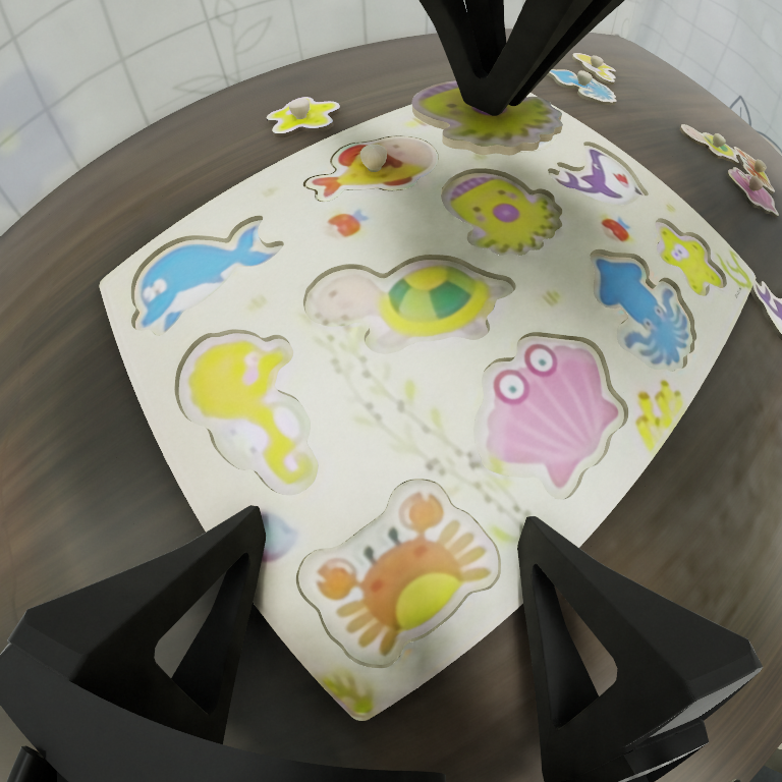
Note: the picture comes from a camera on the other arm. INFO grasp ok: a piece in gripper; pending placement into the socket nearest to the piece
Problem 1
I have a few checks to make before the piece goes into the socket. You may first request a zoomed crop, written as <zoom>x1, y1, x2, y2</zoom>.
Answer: <zoom>250, 10, 590, 350</zoom>
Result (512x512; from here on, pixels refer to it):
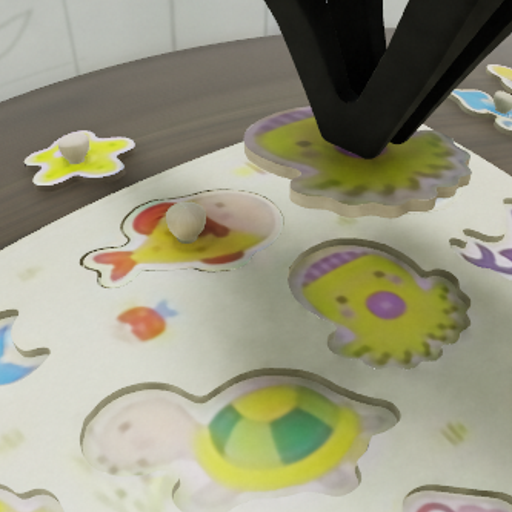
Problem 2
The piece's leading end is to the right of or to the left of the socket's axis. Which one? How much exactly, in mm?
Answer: 15.9 mm left
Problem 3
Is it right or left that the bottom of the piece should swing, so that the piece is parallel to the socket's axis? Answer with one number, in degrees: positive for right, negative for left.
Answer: -4
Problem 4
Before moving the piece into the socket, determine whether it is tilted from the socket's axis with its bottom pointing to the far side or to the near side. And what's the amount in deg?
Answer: 1 degree to the near side
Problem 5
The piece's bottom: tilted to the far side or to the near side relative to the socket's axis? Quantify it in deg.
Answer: 1 degree to the near side
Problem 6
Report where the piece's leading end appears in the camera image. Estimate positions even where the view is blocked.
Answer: [358, 159]
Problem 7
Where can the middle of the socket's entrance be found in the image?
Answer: [383, 297]
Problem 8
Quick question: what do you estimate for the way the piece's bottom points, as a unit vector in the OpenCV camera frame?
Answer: [0.08, 0.37, 0.92]
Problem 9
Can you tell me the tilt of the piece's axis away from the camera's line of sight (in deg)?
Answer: 64
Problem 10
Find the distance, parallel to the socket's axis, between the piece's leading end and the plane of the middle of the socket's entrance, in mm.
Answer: 47.4 mm
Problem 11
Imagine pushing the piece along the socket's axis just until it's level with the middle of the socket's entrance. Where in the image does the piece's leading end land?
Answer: [333, 287]
